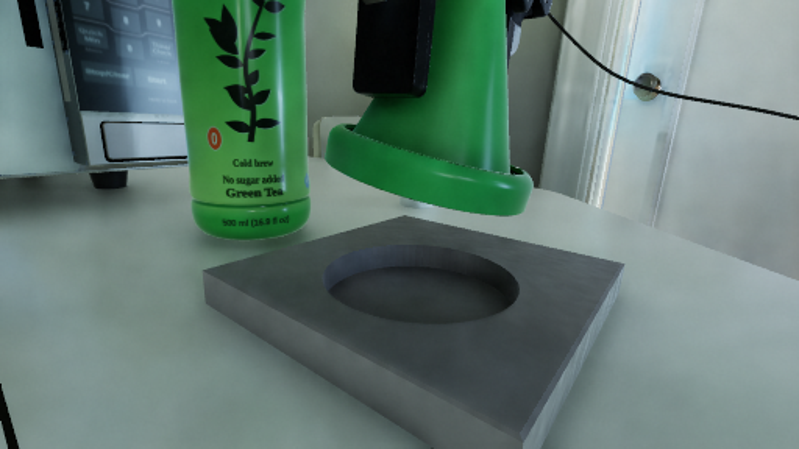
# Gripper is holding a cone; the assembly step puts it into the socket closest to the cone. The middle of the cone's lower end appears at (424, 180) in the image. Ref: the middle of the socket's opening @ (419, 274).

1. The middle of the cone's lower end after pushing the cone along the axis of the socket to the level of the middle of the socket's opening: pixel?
(419, 274)

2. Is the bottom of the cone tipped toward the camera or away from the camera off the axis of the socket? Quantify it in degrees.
Away, 2 degrees

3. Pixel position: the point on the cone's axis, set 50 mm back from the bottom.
(467, 25)

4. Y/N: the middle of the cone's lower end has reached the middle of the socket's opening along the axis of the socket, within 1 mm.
No

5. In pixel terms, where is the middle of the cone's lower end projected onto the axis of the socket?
(425, 180)

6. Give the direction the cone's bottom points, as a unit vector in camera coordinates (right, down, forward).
[-0.24, 0.92, 0.29]

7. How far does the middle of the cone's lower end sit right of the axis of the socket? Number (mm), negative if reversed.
-0.3

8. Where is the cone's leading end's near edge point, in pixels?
(422, 203)

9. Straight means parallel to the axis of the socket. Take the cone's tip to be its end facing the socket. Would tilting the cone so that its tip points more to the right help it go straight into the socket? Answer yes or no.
yes

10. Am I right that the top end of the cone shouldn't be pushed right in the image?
Yes
